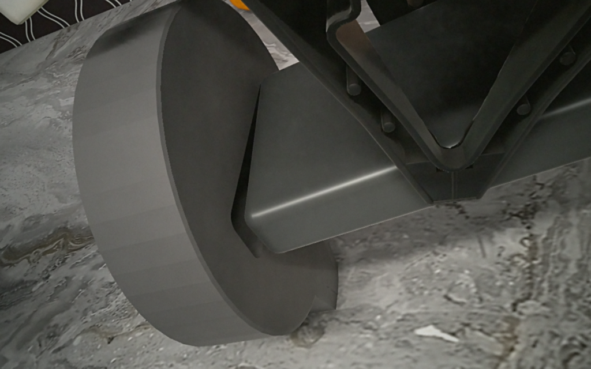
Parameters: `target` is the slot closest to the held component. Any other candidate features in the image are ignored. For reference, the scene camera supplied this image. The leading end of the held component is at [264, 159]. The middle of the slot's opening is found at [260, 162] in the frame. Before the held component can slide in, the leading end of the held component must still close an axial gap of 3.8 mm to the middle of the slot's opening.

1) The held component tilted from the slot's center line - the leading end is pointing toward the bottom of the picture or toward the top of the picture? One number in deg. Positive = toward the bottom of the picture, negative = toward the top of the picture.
6

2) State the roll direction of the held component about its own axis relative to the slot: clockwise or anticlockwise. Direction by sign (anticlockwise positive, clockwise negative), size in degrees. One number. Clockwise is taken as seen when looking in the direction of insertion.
1

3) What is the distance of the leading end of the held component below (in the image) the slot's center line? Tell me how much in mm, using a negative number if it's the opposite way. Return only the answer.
-0.7

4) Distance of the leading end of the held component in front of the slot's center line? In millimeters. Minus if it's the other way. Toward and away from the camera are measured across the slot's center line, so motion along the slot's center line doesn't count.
5.8

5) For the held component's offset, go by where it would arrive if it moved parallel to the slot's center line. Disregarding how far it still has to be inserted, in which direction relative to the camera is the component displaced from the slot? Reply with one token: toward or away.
toward

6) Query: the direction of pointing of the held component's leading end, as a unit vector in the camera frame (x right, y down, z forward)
[-0.88, 0.31, 0.35]

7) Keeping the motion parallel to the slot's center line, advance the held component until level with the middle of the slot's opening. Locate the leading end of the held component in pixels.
[253, 161]

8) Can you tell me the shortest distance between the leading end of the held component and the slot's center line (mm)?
5.9 mm
